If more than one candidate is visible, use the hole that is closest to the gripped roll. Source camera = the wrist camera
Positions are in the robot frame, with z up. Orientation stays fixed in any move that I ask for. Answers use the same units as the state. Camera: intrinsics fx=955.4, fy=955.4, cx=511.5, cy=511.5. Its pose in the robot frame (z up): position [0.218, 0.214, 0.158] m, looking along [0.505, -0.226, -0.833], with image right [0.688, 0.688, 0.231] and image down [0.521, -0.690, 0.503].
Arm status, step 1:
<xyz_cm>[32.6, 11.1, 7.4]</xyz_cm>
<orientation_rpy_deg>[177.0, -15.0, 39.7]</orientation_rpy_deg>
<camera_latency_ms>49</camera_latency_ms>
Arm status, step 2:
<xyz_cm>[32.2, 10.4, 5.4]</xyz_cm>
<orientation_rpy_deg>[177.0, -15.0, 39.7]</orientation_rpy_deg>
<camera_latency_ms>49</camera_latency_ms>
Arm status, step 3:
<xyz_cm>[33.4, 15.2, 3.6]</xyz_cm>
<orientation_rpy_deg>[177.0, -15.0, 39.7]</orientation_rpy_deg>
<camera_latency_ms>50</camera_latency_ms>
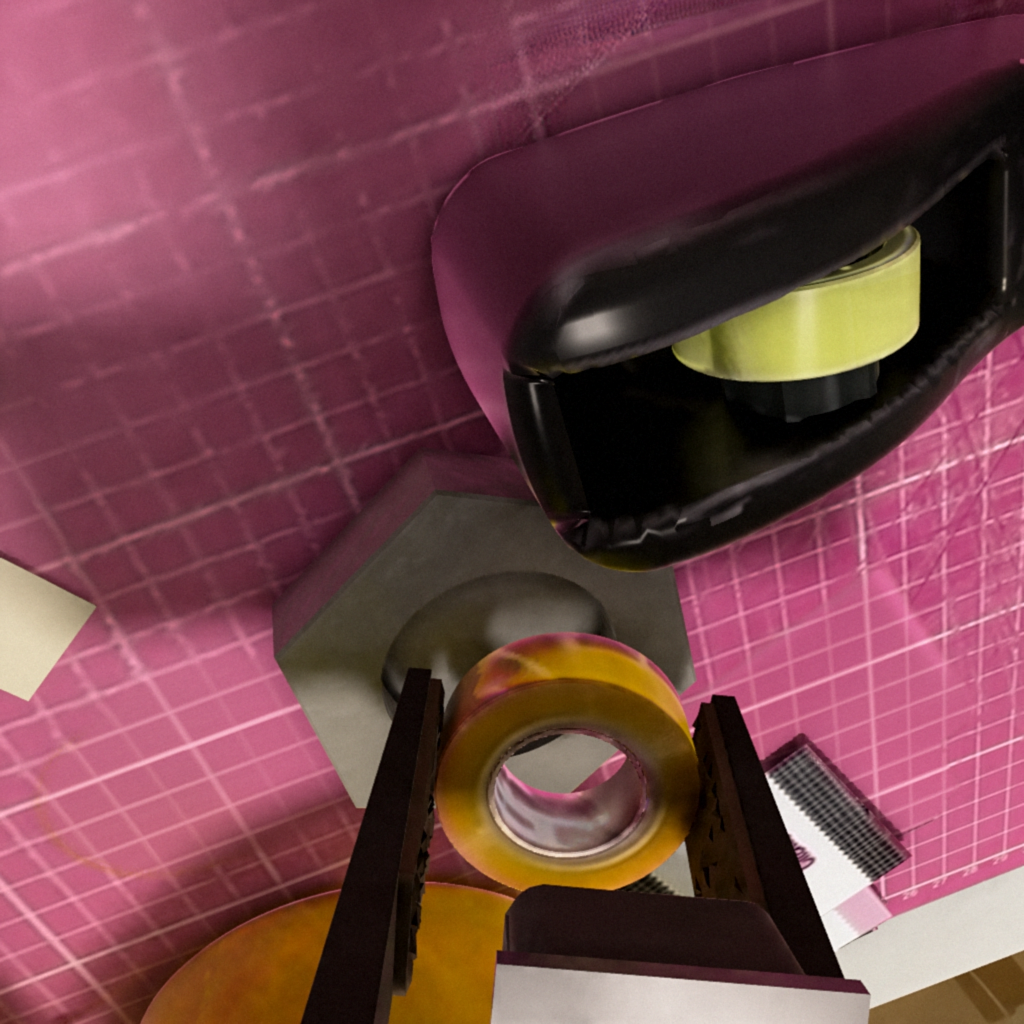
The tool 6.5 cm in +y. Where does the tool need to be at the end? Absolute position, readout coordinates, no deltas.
[33.4, 21.7, 3.6]
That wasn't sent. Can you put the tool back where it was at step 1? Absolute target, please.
[32.6, 11.1, 7.4]
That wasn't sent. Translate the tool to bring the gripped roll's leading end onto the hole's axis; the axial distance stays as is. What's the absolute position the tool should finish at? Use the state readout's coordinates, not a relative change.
[32.7, 14.8, 3.6]
